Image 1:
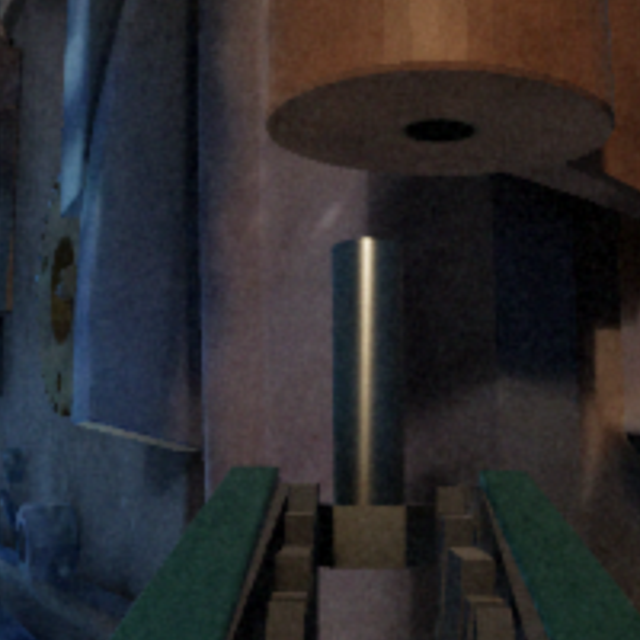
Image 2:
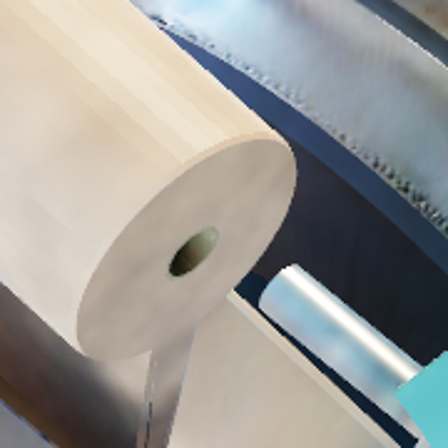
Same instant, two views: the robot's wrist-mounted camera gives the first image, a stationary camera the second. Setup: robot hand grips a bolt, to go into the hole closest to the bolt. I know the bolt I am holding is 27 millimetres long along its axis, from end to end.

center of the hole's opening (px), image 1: (439, 131)
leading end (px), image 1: (366, 246)
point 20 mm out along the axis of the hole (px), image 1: (442, 341)
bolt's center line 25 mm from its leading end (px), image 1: (369, 539)
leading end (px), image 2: (279, 287)
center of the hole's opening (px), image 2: (192, 253)
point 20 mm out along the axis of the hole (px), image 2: (327, 374)
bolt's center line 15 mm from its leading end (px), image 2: (390, 379)
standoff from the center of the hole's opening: 12 mm
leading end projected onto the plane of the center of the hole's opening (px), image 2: (192, 209)
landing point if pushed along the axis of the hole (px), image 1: (365, 113)
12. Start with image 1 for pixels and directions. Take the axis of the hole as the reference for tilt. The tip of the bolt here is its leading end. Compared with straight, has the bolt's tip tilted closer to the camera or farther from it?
Farther from the camera.
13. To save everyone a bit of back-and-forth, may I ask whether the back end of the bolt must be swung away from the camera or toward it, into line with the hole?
Away
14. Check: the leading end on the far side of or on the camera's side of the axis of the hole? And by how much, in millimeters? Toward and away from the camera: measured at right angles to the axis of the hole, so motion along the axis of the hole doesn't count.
camera's side, 5 mm
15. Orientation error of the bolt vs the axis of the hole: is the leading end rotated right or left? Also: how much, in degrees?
left, 1°
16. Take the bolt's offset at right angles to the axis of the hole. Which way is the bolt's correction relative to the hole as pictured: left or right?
Right
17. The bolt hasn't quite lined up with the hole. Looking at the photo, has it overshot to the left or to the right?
It has overshot to the left.
